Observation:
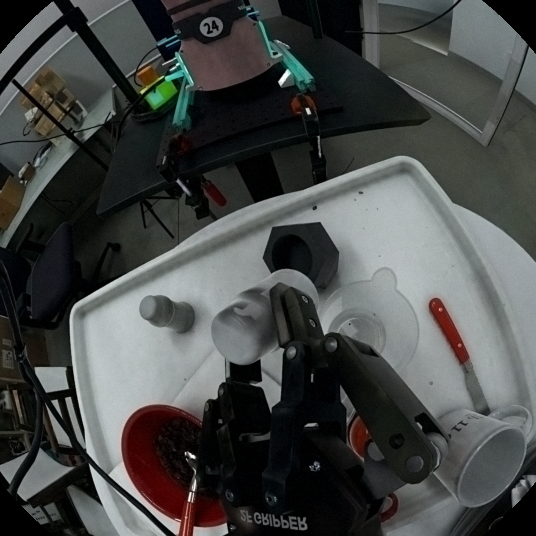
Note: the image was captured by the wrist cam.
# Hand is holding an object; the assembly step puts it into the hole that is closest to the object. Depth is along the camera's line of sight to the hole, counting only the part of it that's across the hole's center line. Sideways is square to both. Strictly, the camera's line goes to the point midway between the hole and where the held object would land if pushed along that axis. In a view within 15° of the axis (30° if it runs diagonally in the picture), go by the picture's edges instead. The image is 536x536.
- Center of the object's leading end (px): (289,298)
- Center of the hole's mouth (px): (290,258)
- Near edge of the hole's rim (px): (309,248)
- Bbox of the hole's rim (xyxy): [271, 234, 312, 281]
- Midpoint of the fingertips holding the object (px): (263,309)
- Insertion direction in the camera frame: [0.62, -0.22, 0.75]
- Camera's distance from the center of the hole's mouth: 22.1 cm
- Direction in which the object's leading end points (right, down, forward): [0.48, -0.19, 0.86]
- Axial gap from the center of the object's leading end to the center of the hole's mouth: 48.0 mm
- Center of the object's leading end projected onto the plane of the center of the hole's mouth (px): (319,281)
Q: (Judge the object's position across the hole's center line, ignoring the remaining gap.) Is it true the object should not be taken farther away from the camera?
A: No
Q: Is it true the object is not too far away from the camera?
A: Yes
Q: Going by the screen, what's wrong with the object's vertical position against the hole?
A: It's low
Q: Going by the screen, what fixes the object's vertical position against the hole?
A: Bring it higher
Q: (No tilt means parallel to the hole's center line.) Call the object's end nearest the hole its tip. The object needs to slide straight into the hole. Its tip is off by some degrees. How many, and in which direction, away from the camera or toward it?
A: 10 degrees, away from the camera.
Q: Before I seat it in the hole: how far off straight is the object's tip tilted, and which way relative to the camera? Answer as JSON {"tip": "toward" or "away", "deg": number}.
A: {"tip": "away", "deg": 10}
